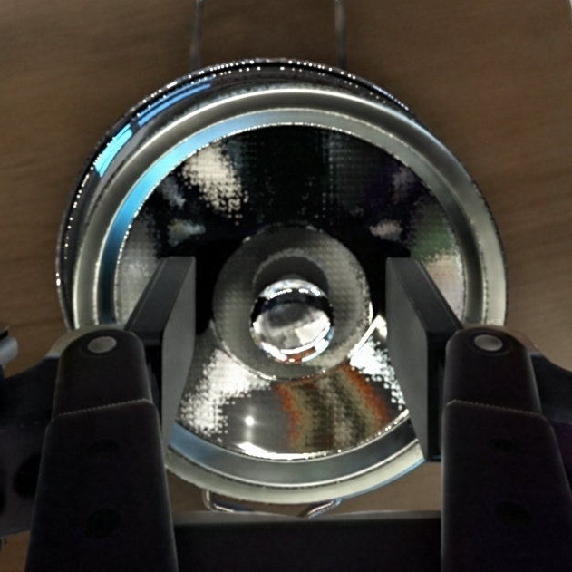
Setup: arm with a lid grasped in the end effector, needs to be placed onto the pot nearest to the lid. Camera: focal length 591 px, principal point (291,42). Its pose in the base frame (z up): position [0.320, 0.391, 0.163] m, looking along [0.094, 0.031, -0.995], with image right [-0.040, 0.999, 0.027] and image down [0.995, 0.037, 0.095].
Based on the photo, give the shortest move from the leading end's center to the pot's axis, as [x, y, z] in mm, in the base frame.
[-5.1, -5.2, 0.0]
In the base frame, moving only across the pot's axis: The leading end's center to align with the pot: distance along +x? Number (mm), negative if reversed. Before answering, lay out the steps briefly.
Move right ≈ -4.9 mm, along [-0.06, 1.00, 0.00]
Move farther from the camera ≈ -5.4 mm, along [1.00, 0.06, 0.00]
x: -4.9 × -0.06 + -5.4 × 1.0 = -5.1 mm
Answer: -5.1
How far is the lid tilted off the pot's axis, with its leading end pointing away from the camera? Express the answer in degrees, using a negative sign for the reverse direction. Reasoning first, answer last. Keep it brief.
Leading end at (292,294)
10 mm back along its center line: (292,317)
If it were straight, that would be at (293,318)
The difference has a component of 0.7 px closer to the camera
At about 4.41 px/mm, that's 0.7 / 4.41 = 0.2 mm
Its rear end leans asin(0.2 / 10) = 1° that way, so its leading end points farther from the camera
Answer: 1
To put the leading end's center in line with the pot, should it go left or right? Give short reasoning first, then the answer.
Leading end at (292,294), pot at (270,270)
Gap along the axis ≈ 1.3 mm
Pushed straight on, it lands at (291,291)
Its miss has a component of 20.8 px right
Scale that way ≈ 4.28 px/mm
Offset = 20.8 / 4.28 = 4.9 mm
Answer: Left
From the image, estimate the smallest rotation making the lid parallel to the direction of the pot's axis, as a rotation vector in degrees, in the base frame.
[-1, 1, 0]
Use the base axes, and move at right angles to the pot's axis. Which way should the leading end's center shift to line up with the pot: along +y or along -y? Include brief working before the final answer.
Move right ≈ -4.9 mm, along [-0.06, 1.00, 0.00]
Move farther from the camera ≈ -5.4 mm, along [1.00, 0.06, 0.00]
y: -4.9 × 1.0 + -5.4 × 0.06 = -5.2 mm
Answer: -y
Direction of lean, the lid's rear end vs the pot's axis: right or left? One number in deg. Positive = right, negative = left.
-1
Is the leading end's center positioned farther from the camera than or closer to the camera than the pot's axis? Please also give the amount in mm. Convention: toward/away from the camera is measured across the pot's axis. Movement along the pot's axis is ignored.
Farther, 5.4 mm
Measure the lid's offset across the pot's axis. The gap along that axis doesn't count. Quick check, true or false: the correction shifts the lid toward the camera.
True
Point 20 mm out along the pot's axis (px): (269,317)
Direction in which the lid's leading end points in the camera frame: [-0.01, -0.08, 1.00]
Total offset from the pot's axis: 7.3 mm
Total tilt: 1°
